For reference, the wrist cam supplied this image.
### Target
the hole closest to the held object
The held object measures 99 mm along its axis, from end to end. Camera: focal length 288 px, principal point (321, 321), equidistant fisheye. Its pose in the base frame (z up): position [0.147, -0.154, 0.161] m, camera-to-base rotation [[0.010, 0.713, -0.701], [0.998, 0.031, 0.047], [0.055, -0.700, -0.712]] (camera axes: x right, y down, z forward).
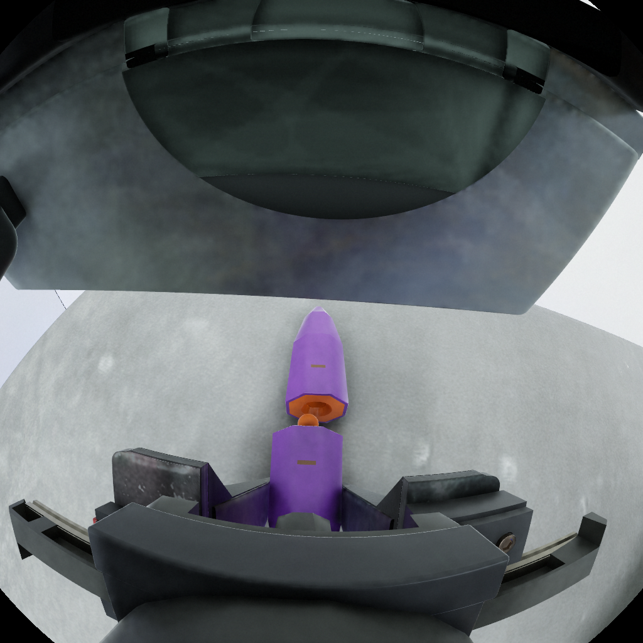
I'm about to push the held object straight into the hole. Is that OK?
Not yet. Shift the held object 4 mm to the right and 3 mm further from the camera. Then guide it straight in.

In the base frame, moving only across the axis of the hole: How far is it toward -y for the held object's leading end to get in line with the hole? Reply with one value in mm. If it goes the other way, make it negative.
-4

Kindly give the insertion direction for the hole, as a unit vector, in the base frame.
[-1.00, 0.02, -0.02]

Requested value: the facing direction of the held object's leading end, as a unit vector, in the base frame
[-1.00, 0.02, -0.05]
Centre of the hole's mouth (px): (316, 409)
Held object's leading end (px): (308, 415)
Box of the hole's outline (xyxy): [301, 401, 331, 415]
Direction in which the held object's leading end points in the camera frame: [0.01, -0.68, 0.74]
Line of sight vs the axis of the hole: 62 deg
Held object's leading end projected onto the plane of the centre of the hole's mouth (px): (308, 406)
